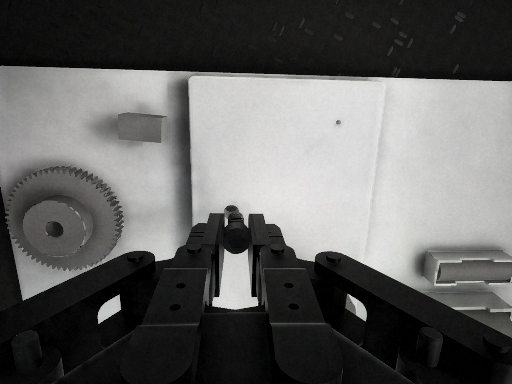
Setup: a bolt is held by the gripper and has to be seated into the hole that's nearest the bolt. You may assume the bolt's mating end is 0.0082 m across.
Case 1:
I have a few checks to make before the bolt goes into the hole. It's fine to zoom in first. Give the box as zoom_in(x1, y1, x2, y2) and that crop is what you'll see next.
zoom_in(200, 170, 300, 270)
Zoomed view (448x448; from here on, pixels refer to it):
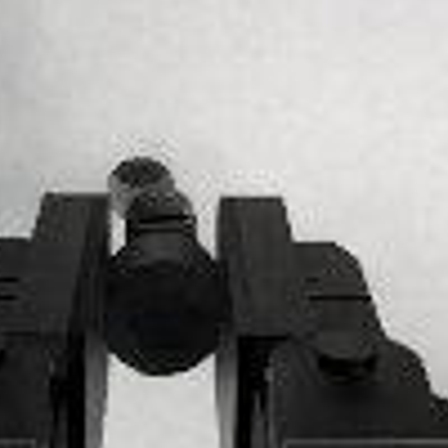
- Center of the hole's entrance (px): (139,191)
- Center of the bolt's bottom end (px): (161,219)
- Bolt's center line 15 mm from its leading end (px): (162,268)
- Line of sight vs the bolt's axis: 21°
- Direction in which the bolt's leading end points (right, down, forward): [-0.06, -0.28, 0.96]
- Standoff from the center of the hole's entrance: 19 mm
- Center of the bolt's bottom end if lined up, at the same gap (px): (139,245)
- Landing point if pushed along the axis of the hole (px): (159,167)
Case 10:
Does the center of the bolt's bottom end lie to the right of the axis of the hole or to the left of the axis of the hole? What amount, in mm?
3 mm right
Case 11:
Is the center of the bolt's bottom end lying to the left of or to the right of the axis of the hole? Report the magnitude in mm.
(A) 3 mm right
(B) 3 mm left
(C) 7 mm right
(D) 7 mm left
A
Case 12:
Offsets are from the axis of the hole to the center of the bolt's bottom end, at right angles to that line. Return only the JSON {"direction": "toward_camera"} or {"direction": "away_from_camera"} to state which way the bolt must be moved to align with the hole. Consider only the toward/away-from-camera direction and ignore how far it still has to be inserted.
{"direction": "away_from_camera"}
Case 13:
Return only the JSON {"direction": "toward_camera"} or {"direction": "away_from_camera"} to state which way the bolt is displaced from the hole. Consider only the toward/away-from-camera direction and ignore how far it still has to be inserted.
{"direction": "toward_camera"}
